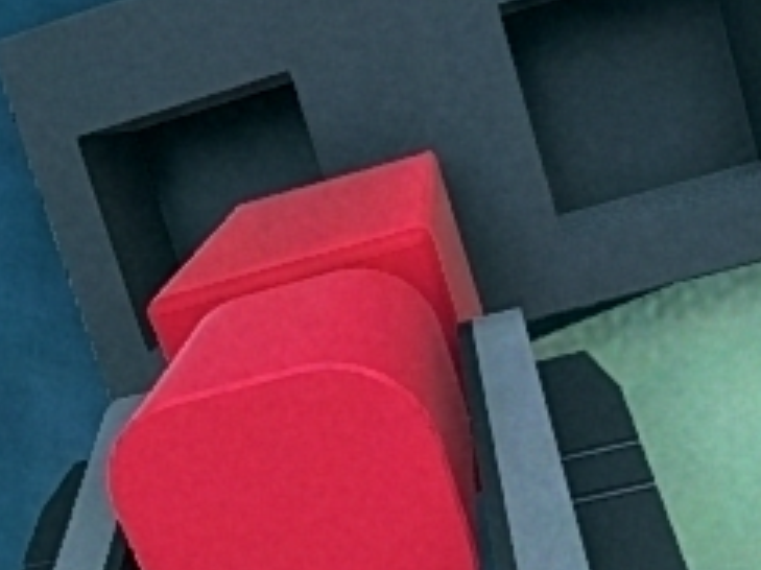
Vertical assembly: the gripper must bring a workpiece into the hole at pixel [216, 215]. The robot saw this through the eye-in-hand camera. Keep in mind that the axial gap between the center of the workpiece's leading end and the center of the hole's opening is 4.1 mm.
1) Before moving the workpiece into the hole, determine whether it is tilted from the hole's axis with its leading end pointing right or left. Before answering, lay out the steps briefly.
Leading end at [364, 273]
50 mm back along its center line: [309, 474]
If it were straight, that would be at [279, 401]
The difference has a component of 26.9 px right
At about 10.84 px/mm, that's 26.9 / 10.84 = 2.5 mm
Its rear end leans asin(2.5 / 50) = 3° that way, so its leading end points left
=> Left
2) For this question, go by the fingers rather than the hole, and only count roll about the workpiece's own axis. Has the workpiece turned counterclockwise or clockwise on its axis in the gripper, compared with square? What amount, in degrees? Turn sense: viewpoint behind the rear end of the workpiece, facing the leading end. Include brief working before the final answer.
Across its leading end, its midline runs from [268, 299] to [463, 246]
Square in the fingers, that would run from [268, 296] to [463, 248]
So it's rolled about 1° counterclockwise
=> Counterclockwise, 1°
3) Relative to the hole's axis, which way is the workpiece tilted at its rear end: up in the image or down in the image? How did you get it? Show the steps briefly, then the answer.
Leading end at [364, 273]
50 mm back along its center line: [309, 474]
If it were straight, that would be at [279, 401]
The difference has a component of 73.5 px down in the image
At about 10.53 px/mm, that's 73.5 / 10.53 = 7.0 mm
Its rear end leans asin(7.0 / 50) = 8° that way, so its leading end points up in the image
=> Down
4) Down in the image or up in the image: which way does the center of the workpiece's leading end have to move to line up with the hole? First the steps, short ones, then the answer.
Leading end at [364, 273], hole at [216, 215]
Gap along the axis ≈ 4.1 mm
Pushed straight in, it lands at [368, 267]
Its miss has a component of 48.4 px down in the image
Scale that way ≈ 6.15 px/mm
Offset = 48.4 / 6.15 = 7.9 mm
=> Up
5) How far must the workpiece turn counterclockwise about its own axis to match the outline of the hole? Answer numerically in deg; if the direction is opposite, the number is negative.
0
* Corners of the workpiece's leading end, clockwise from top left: [234, 206], [433, 148], [490, 338], [301, 386]
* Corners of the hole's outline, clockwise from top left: [75, 137], [290, 69], [359, 295], [147, 352]
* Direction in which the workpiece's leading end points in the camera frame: [0.05, -0.26, 0.97]
